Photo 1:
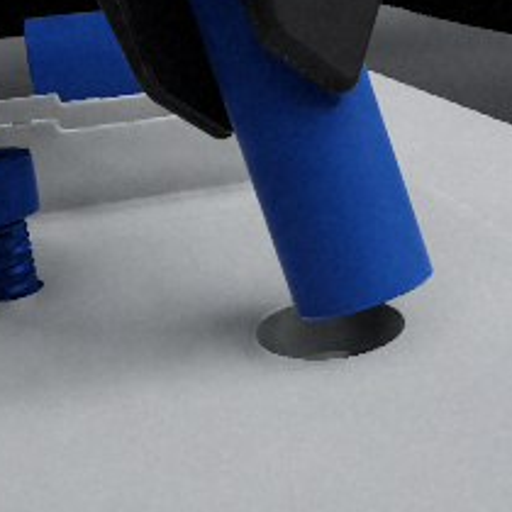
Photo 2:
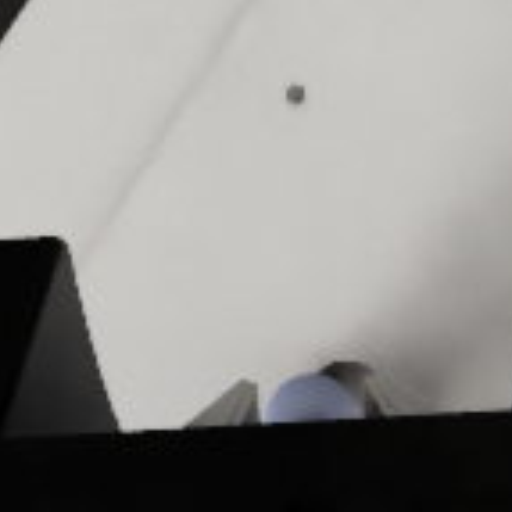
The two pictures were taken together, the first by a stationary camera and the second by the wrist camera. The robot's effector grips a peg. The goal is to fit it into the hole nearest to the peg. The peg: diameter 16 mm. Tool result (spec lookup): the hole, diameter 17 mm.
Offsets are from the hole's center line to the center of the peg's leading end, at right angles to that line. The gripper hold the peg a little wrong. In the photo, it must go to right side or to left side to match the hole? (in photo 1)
Left side

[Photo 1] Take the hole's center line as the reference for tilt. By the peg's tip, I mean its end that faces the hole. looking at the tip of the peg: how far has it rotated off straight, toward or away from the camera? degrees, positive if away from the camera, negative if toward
-12°

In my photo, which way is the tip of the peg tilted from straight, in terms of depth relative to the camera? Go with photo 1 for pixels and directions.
Toward the camera

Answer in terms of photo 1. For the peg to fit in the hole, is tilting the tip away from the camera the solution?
Yes

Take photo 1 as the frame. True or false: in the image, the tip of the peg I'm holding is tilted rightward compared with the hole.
True

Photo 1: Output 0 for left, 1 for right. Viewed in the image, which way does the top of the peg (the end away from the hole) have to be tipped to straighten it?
1

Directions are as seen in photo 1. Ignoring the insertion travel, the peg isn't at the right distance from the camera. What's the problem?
It's too close to the camera.

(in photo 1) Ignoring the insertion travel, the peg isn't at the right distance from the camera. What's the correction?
Move it farther from the camera.
